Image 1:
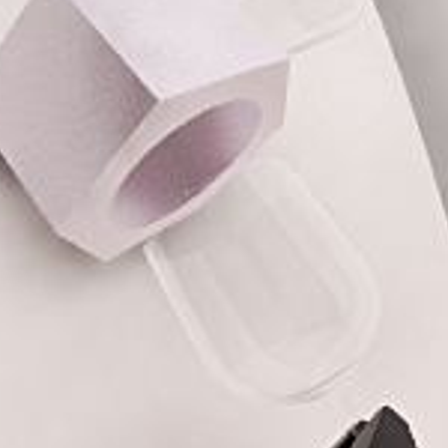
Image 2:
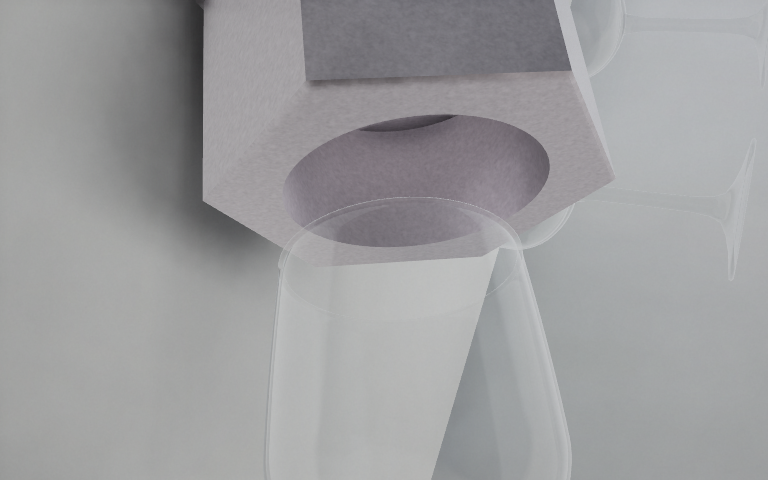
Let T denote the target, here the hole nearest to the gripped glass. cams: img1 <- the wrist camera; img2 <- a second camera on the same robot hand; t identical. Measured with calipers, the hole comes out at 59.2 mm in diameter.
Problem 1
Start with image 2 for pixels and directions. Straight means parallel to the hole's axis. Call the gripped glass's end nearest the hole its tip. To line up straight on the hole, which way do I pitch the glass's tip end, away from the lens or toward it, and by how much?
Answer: Toward the lens, 8°

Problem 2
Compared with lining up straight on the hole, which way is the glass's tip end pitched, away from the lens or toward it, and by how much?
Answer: Away from the lens, 8°

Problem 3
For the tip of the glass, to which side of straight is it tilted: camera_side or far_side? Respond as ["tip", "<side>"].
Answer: ["tip", "far_side"]

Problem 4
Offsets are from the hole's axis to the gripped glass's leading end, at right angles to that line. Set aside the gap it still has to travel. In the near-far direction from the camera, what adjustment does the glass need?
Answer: Move it nearer the camera.

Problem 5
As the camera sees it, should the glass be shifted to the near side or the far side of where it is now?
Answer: the near side

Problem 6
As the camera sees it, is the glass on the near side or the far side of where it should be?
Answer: the far side

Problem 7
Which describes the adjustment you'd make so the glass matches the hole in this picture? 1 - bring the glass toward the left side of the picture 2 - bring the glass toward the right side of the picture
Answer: 2

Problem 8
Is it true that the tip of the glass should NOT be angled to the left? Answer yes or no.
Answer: no
